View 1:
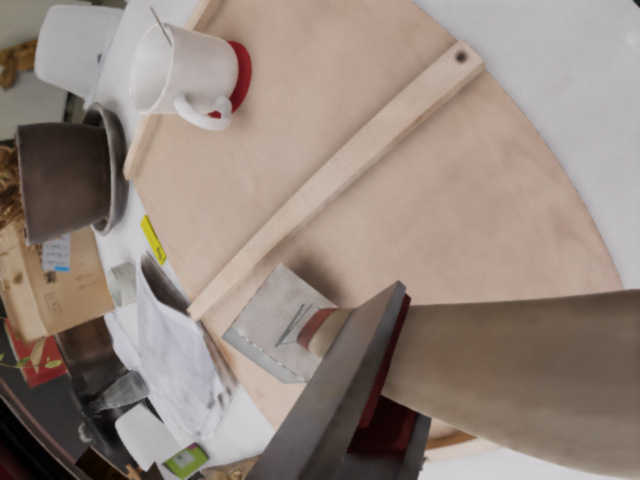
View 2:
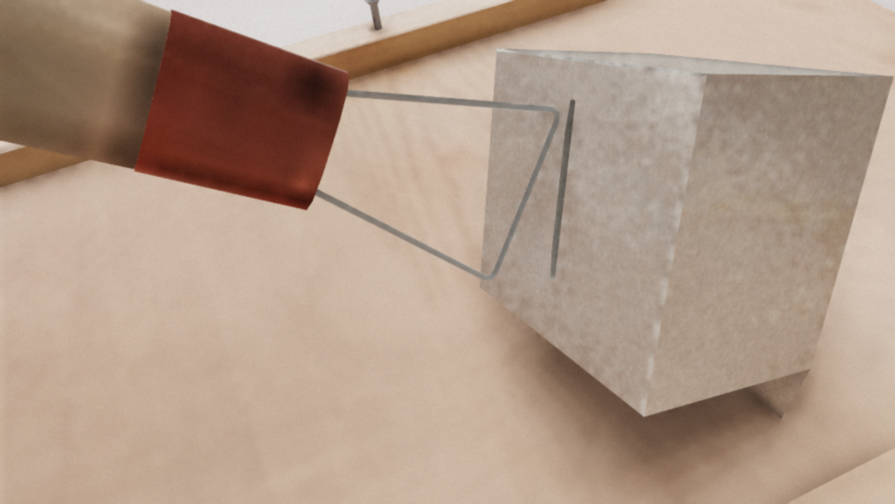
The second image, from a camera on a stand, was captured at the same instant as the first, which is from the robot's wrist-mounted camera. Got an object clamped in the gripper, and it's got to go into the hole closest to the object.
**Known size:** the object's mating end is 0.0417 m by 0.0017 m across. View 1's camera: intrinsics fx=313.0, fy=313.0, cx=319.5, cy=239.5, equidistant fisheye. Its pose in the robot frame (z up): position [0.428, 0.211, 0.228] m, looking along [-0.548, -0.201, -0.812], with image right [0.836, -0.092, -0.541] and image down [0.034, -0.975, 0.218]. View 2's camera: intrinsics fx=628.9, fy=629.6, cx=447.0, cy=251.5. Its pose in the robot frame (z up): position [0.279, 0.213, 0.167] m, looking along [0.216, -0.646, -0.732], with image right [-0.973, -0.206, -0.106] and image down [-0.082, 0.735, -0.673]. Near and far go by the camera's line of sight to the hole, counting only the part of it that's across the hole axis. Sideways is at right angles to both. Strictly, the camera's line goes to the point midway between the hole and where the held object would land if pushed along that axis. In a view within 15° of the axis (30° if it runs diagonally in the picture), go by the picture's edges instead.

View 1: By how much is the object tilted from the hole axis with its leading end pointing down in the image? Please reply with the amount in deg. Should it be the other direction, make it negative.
-8
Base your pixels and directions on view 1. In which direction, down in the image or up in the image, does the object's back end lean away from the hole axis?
down
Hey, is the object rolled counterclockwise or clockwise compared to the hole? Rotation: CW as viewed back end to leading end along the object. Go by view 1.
clockwise
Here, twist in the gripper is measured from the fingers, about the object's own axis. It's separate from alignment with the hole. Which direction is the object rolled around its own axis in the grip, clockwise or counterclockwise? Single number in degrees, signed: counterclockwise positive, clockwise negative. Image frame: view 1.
-1
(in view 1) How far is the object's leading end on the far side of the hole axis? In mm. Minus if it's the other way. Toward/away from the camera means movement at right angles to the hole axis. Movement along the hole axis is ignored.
1.6
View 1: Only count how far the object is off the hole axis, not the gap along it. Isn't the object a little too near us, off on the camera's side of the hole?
No
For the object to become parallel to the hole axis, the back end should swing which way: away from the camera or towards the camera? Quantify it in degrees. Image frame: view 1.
away, 16°
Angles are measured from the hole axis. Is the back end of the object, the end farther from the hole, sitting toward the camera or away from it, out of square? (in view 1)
Toward the camera
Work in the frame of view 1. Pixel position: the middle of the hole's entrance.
[290, 325]
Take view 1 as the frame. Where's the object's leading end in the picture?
[296, 322]
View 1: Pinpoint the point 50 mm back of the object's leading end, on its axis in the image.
[312, 327]
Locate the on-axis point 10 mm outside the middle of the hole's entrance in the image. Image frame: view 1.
[295, 322]
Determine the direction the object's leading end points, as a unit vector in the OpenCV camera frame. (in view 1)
[-0.25, 0.20, 0.95]
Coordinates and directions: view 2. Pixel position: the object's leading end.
[527, 199]
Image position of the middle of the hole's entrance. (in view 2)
[561, 193]
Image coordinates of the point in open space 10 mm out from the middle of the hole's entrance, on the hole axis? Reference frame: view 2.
[524, 196]
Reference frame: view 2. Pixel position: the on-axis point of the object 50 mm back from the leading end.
[318, 137]
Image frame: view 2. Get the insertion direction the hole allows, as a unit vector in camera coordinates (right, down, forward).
[0.90, -0.11, 0.42]
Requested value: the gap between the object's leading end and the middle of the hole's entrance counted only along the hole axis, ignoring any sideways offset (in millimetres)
8.1 mm
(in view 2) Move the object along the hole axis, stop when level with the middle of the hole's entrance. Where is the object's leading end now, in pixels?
[557, 197]
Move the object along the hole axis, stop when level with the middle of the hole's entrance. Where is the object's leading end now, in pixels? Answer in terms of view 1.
[292, 324]
